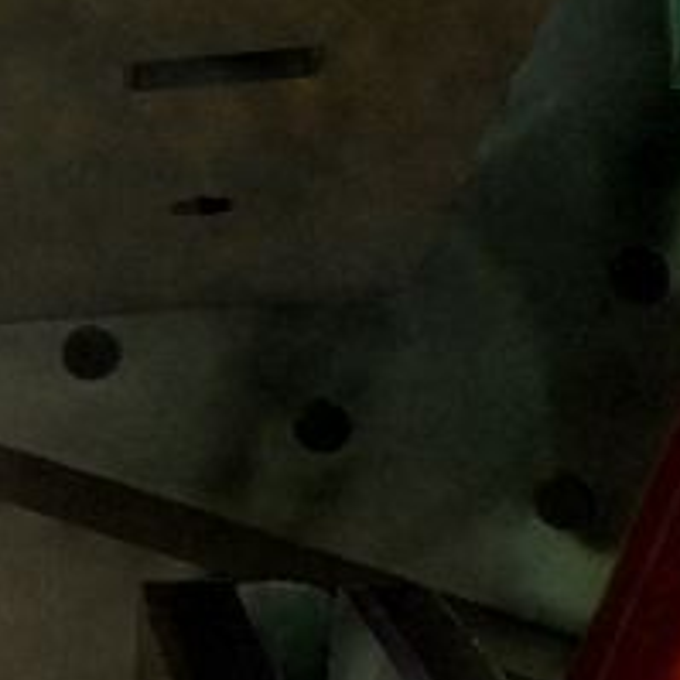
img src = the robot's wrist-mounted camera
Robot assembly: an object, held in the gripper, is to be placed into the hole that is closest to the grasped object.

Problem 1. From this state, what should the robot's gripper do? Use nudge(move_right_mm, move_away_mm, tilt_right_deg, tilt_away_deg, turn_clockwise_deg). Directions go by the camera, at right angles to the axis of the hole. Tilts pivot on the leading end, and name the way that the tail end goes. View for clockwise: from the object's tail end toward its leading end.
nudge(0.2, -10.2, 0, 3, -12)
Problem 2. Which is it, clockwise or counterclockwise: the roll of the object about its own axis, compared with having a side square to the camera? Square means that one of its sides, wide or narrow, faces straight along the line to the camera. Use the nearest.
Clockwise
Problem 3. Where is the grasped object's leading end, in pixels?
(260, 586)
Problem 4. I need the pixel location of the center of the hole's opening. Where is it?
(222, 69)
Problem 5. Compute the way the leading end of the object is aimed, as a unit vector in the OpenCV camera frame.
[-0.02, -0.97, 0.23]
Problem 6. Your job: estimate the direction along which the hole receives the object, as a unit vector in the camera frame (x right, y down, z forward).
[-0.04, -0.98, 0.18]
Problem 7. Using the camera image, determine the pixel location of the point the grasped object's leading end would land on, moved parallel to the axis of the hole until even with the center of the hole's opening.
(223, 113)
